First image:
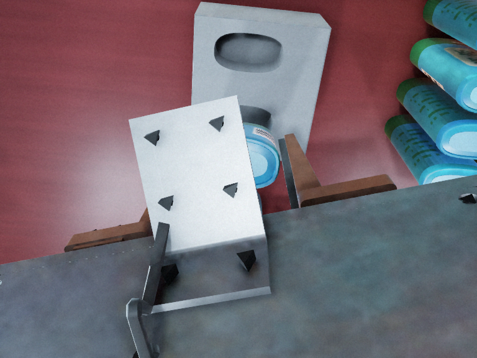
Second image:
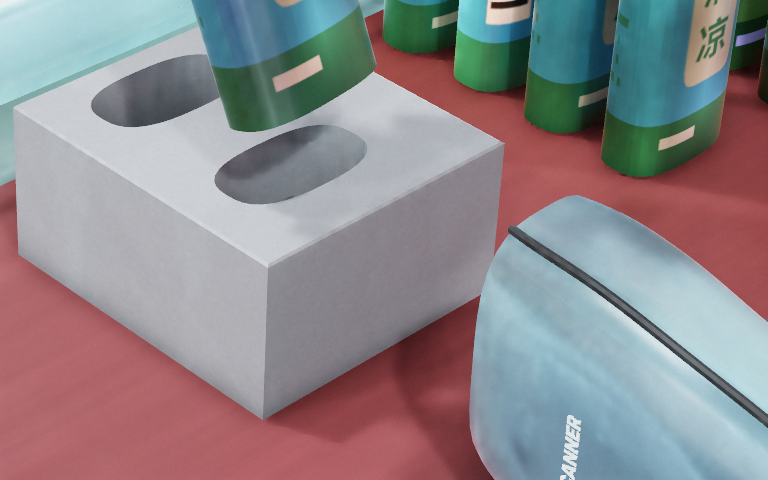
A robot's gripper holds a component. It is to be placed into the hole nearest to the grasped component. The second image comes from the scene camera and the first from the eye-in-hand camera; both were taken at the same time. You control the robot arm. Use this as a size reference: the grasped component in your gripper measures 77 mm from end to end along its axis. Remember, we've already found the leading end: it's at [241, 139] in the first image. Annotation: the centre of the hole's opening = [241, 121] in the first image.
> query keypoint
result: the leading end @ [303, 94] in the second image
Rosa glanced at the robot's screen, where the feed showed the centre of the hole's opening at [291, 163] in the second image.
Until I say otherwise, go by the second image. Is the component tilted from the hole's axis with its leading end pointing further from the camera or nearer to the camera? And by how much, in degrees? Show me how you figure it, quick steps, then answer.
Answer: If it were straight, the component would be seen about 59° from end-on
It's seen about 70° from end-on
Its tail end leans 70 - 59 = 11° further from the camera, so its leading end points nearer to the camera
Final answer: 11 deg nearer
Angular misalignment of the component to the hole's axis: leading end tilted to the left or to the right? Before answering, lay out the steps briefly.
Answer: Leading end at [303, 94]
20 mm back along its center line: [279, 11]
If it were straight, that would be at [306, 15]
The difference has a component of 27.2 px to the left
At about 4.56 px/mm, that's 27.2 / 4.56 = 6.0 mm
Its tail end leans asin(6.0 / 20) = 17° that way, so its leading end points to the right
Final answer: Right
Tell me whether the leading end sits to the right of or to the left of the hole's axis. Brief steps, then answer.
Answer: Leading end at [303, 94], hole at [291, 163]
Gap along the axis ≈ 19.7 mm
Pushed straight in, it lands at [300, 168]
Its miss has a component of 8.8 px to the right
Scale that way ≈ 4.39 px/mm
Offset = 8.8 / 4.39 = 2.0 mm
Final answer: Right
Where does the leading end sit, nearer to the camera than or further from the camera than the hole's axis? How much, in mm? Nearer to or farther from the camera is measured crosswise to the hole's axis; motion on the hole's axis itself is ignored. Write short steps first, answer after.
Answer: The second image: leading end at [303, 94], hole at [291, 163]
The first image: leading end at [241, 139], hole at [241, 121]
Let g be the gap along the axis, d the offset away from the second image's camera, and s the offset to the right in the second image
s ≈ 2.0 mm
In the second image it looks 15.6 mm out along the axis: 0.84 g + 0.54 d = 15.6
In the first image it looks 10.6 mm out along the axis: 0.41 g - 0.58 d + 0.71 s = 10.6
Solving: g = 19.8 mm, d = -1.9 mm
Final answer: 1.9 mm nearer
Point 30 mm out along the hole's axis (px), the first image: [241, 143]
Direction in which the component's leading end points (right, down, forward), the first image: [0.06, -0.21, 0.98]
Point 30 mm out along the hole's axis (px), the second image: [296, 49]
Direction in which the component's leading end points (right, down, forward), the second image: [0.25, 0.88, 0.40]
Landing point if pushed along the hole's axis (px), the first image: [241, 125]
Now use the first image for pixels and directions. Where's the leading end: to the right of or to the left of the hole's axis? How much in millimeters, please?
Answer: 0.2 mm left
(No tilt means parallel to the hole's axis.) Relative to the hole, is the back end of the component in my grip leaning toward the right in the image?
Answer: No
